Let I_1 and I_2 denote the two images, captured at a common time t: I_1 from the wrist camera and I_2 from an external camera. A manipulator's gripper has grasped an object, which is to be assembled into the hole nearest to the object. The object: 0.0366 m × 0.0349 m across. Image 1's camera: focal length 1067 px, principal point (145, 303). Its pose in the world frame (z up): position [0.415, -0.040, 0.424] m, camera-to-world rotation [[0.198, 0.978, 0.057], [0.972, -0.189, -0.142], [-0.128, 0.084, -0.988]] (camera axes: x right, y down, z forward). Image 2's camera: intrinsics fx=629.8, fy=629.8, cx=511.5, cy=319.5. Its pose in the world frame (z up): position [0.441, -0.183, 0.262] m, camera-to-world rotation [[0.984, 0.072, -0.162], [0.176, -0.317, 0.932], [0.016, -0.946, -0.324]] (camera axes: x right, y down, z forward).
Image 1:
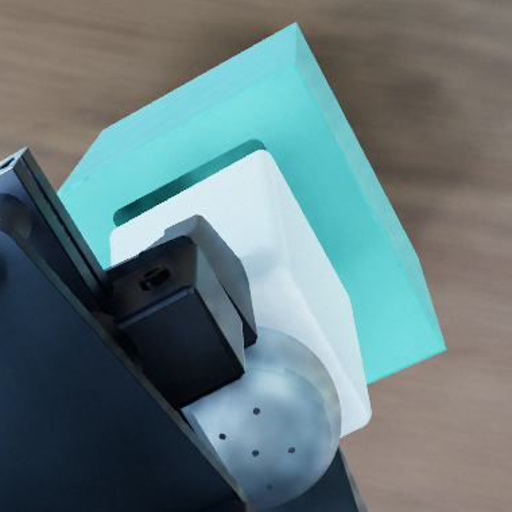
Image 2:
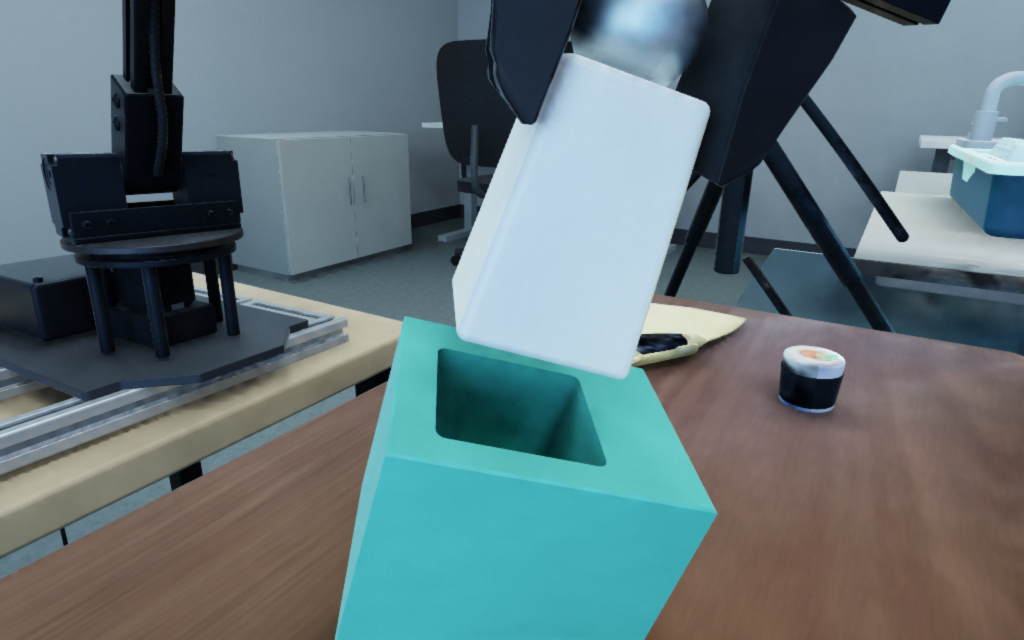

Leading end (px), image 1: (230, 267)
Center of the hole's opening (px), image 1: (225, 251)
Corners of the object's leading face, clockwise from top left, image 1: (105, 232), (265, 144), (352, 302), (198, 381)
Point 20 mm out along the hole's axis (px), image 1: (219, 285)
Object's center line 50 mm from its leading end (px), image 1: (244, 376)
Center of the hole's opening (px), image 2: (516, 402)
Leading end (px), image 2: (531, 328)
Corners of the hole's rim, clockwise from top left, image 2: (437, 346), (578, 376), (608, 468), (435, 436)
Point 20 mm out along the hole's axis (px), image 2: (543, 328)
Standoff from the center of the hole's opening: 17.8 mm
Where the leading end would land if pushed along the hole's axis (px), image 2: (508, 393)
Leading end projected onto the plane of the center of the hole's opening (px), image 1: (235, 238)
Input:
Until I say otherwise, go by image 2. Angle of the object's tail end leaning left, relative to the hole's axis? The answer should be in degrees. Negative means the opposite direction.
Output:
0
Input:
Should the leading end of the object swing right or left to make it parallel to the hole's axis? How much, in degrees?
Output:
0 deg
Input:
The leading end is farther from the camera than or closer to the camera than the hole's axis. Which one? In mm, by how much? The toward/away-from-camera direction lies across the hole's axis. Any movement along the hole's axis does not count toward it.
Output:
Farther, 2.6 mm
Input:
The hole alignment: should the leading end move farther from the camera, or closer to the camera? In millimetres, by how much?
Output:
Closer, 2.6 mm
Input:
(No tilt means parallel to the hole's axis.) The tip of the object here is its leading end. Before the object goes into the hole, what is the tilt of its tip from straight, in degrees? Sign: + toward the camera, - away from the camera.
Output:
+6°
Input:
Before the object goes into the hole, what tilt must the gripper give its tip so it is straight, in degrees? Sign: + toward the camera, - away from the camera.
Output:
-6°
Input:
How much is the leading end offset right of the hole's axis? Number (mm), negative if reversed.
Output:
-2.4
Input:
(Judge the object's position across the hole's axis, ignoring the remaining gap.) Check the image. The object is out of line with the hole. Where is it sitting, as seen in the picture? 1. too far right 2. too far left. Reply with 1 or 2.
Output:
2
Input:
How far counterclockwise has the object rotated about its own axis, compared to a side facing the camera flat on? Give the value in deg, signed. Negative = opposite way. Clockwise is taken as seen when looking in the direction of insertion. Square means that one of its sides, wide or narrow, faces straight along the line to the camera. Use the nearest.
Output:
16
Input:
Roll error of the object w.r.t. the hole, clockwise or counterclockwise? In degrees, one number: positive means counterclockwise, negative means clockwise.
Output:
0
